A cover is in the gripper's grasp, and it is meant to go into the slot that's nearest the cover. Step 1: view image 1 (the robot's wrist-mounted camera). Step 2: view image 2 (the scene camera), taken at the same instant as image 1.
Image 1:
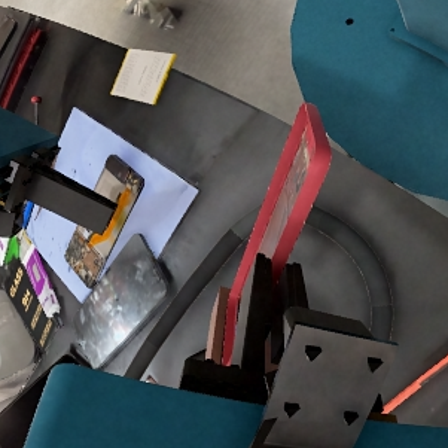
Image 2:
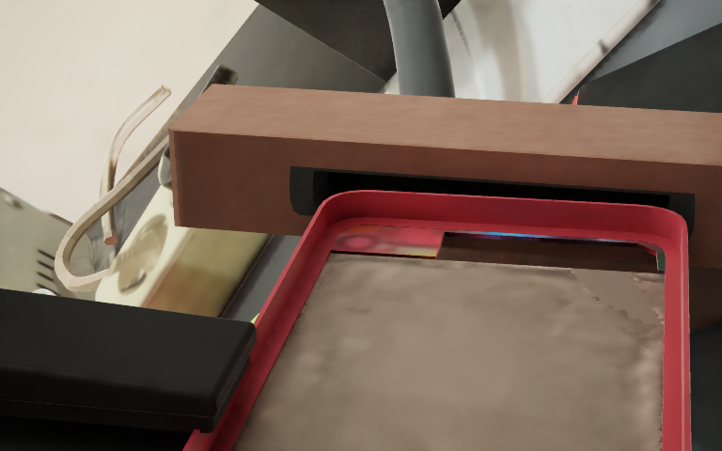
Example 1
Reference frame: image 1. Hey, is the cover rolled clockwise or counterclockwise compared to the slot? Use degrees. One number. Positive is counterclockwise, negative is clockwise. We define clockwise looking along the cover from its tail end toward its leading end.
1
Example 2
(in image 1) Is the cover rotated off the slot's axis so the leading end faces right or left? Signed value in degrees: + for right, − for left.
-1
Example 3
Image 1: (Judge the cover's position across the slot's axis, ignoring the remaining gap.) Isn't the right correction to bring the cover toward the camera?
Yes
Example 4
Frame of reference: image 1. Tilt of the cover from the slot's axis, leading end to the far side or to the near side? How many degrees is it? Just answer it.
near side, 1°
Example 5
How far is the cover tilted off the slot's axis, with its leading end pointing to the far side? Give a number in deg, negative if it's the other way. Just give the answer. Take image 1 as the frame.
-1
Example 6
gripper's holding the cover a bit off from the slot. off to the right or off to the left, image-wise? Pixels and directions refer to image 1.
to the left
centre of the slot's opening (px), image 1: (229, 353)
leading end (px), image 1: (229, 337)
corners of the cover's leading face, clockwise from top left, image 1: (227, 302), (237, 304), (232, 378), (220, 375)
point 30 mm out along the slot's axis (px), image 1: (240, 325)
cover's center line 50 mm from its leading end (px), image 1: (251, 283)
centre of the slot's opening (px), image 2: (486, 204)
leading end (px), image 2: (504, 212)
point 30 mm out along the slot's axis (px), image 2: (465, 262)
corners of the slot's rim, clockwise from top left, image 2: (312, 170), (670, 195), (667, 239), (313, 213)
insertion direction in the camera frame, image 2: [0.21, -0.39, 0.90]
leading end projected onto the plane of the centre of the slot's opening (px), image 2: (510, 194)
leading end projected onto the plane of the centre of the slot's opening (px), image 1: (226, 347)
